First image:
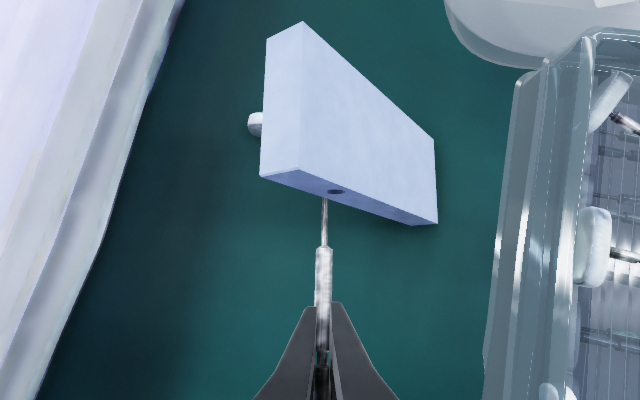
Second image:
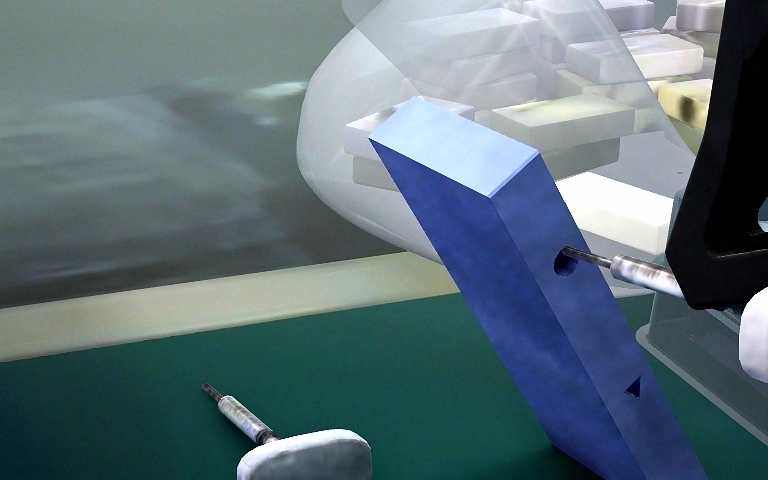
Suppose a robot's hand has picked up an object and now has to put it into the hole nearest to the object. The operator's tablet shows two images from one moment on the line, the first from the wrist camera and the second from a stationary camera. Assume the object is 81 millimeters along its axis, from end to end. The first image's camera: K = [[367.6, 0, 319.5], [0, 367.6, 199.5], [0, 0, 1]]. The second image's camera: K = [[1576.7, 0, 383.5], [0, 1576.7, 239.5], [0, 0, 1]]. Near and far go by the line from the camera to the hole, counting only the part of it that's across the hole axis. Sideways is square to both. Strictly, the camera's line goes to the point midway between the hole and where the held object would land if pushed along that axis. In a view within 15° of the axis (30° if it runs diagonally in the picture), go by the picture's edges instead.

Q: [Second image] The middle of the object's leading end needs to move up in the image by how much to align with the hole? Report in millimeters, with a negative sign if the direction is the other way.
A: -2.3
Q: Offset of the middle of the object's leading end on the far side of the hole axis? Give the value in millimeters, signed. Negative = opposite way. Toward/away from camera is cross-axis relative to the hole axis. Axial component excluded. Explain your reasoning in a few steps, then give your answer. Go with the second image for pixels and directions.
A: The second image: leading end at (565, 250), hole at (566, 262)
The first image: leading end at (325, 197), hole at (335, 191)
Let g be the gap along the axis, d the offset away from the second image's camera, and s the offset downward in the second image
s ≈ -2.3 mm
In the second image it looks -1.6 mm out along the axis: 0.71 g + 0.7 d = -1.6
In the first image it looks -3.6 mm across the axis (right is positive): 0.87 d - 0.5 s = -3.6
Solving: g = 3.1 mm, d = -5.5 mm
Final answer: -5.5
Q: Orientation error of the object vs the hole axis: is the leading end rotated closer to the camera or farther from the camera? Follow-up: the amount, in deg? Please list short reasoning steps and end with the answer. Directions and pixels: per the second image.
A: If it were straight, the object would be seen about 45° from end-on
It's seen about 42° from end-on
Its rear end leans 45 - 42 = 3° closer to the camera, so its leading end points farther from the camera
Final answer: 3 degrees farther
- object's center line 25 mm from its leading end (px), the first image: (323, 267)
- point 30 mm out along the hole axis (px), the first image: (334, 274)
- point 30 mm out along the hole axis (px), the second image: (652, 306)
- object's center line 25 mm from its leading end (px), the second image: (638, 272)
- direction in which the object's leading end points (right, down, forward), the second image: [-0.54, -0.19, 0.82]
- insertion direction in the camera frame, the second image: [-0.54, -0.32, 0.78]
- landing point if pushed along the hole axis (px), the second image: (556, 245)
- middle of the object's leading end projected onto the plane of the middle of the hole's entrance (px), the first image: (325, 188)
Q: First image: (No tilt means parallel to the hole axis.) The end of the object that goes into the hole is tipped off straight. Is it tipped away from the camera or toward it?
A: away
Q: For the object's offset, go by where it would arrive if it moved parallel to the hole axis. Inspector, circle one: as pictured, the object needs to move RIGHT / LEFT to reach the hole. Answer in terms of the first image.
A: Right
